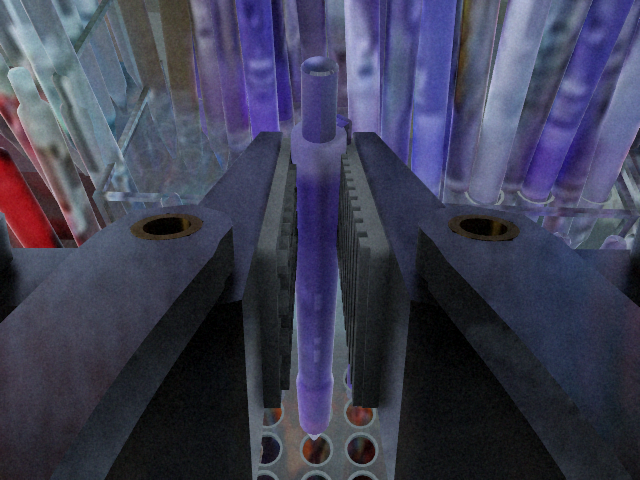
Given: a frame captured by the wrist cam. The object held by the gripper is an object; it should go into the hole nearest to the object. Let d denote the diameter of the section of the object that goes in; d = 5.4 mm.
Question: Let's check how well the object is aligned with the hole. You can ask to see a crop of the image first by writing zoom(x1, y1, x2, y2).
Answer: zoom(260, 380, 360, 480)
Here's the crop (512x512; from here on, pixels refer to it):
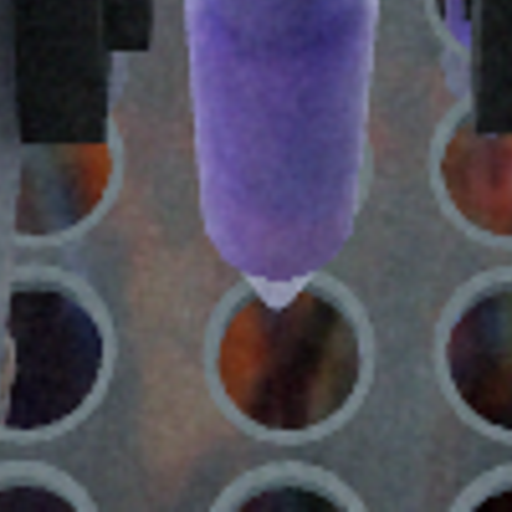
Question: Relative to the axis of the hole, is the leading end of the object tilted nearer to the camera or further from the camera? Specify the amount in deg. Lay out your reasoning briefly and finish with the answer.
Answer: If it were straight, the object would be seen about 18° from end-on
It's seen about 22° from end-on
Its tail end leans 22 - 18 = 4° further from the camera, so its leading end points nearer to the camera
=> nearer, 4°
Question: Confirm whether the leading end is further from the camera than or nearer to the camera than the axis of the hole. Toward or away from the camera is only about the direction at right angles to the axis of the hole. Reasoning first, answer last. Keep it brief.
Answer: Leading end at (277, 300), hole at (289, 352)
Gap along the axis ≈ 24.0 mm
Pushed straight in, it lands at (280, 400)
Its miss has a component of 47.2 px nearer to the camera
Scale that way ≈ 13.21 px/mm
Offset = 47.2 / 13.21 = 3.6 mm
=> nearer
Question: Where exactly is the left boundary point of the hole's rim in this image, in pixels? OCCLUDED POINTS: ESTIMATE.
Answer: (215, 354)
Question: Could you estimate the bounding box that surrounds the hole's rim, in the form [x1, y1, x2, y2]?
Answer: [215, 278, 361, 428]
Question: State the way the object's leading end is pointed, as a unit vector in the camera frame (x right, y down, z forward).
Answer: [-0.01, 0.69, 0.73]
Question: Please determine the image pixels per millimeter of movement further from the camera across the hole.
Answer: 13.1
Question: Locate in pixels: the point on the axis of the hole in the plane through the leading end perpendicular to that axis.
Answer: (287, 249)
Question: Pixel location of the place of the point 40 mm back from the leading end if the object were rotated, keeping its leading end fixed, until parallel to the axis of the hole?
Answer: (271, 83)
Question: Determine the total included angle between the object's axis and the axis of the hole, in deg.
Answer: 5°
